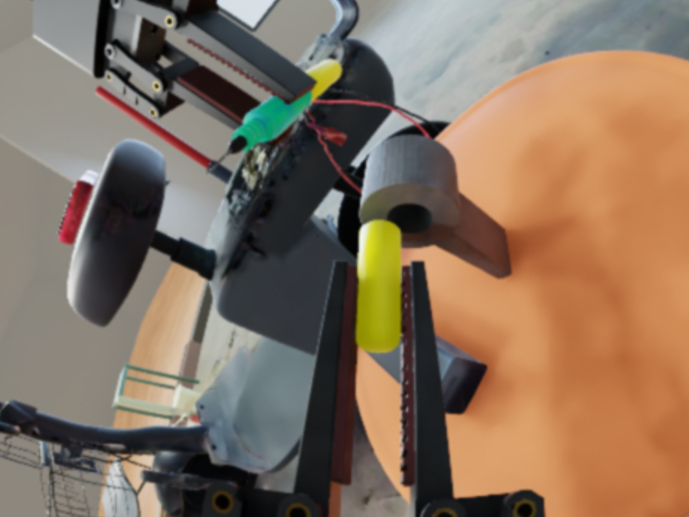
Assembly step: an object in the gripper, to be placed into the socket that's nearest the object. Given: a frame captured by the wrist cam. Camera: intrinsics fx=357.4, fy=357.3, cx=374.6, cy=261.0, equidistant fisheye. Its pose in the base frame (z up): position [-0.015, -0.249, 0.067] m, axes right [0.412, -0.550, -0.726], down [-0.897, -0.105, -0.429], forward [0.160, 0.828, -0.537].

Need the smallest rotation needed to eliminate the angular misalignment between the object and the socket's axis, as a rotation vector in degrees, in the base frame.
[-1, 2, -2]
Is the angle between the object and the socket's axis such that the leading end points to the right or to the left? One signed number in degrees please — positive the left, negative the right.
+3
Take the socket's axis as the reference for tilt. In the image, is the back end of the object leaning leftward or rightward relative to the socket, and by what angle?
Rightward, 3°
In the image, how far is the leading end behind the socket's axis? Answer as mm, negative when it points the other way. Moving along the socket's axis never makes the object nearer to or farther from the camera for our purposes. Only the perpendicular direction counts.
+5.7
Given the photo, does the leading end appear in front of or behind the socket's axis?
behind
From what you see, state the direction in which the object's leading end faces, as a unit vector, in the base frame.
[0.85, 0.53, 0.05]
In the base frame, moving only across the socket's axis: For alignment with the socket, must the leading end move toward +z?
no
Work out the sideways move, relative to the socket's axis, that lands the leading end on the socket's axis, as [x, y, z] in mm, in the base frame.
[6.0, -10.4, -4.5]
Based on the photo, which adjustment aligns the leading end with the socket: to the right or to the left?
right
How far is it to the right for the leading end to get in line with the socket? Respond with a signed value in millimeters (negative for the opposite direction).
+11.5
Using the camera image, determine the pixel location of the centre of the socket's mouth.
[409, 219]
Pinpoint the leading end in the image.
[380, 232]
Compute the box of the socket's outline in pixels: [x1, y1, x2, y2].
[386, 203, 433, 233]
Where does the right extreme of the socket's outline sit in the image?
[432, 220]
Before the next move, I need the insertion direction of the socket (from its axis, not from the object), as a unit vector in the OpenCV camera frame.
[0.09, -0.83, 0.55]
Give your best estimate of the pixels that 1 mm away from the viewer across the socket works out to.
1.6
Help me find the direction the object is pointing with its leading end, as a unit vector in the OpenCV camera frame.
[0.03, -0.84, 0.55]
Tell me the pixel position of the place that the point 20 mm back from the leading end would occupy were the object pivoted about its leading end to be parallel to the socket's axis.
[376, 274]
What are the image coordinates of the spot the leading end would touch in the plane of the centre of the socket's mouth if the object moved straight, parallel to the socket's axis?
[380, 226]
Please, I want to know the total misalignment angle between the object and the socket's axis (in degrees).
3
